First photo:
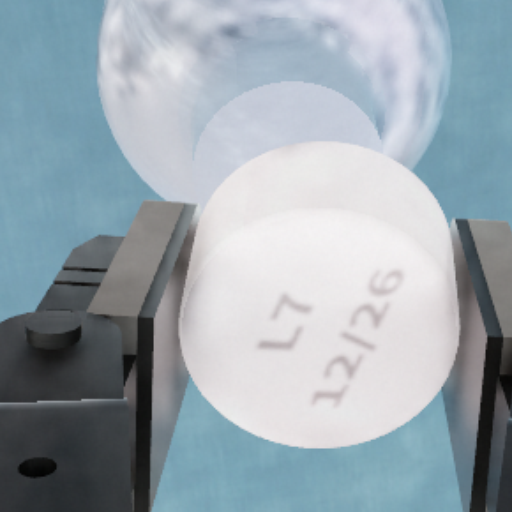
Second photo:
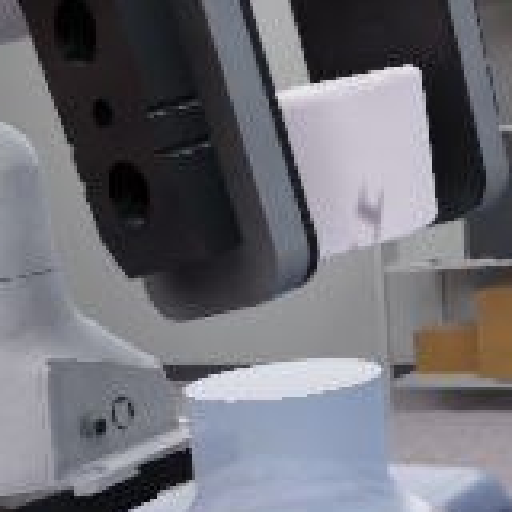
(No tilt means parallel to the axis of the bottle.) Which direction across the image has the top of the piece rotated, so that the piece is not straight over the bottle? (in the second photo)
Left
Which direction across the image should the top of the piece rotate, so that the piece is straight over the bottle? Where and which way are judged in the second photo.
Right
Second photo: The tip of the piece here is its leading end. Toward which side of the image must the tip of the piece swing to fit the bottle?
Left
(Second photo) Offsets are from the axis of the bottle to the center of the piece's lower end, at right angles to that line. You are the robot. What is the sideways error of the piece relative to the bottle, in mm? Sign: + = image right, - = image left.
+4.8 mm
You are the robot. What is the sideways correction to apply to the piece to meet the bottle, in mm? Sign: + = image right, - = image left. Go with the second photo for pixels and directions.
-4.8 mm
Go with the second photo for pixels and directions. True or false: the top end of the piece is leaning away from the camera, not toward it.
False
